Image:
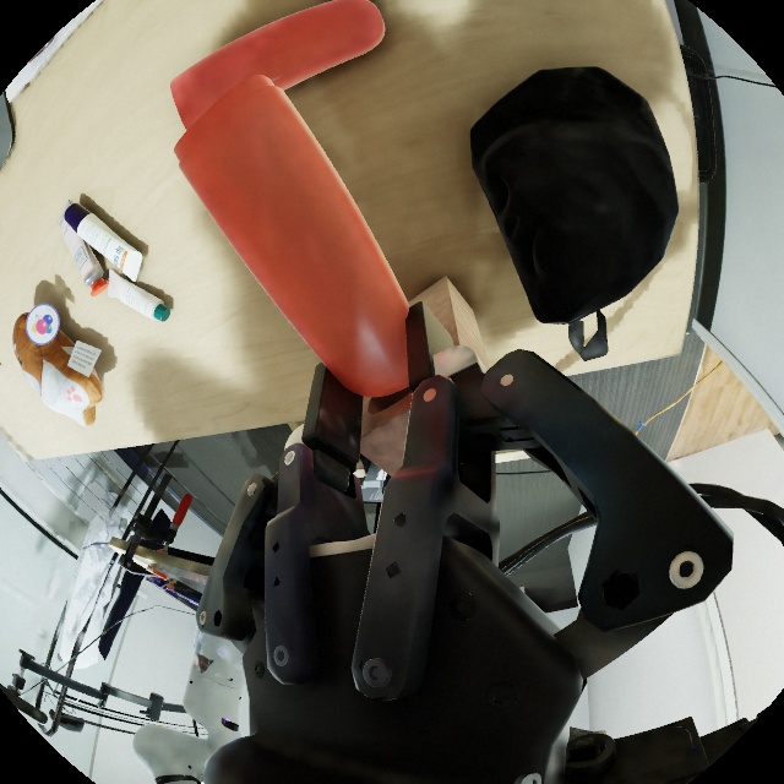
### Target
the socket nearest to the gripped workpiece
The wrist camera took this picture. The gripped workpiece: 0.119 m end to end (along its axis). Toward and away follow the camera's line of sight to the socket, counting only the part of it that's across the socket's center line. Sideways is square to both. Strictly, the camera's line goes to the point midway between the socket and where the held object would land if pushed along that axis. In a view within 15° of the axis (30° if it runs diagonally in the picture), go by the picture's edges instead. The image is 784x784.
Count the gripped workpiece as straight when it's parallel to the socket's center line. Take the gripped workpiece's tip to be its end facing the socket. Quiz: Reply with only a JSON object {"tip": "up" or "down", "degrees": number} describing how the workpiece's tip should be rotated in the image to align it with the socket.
{"tip": "up", "degrees": 11}
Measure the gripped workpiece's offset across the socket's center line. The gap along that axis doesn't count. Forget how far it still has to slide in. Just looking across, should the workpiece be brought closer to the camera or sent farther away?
farther away
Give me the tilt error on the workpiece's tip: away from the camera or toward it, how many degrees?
Away from the camera, 2°
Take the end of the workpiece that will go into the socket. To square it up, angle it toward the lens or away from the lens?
Toward the lens
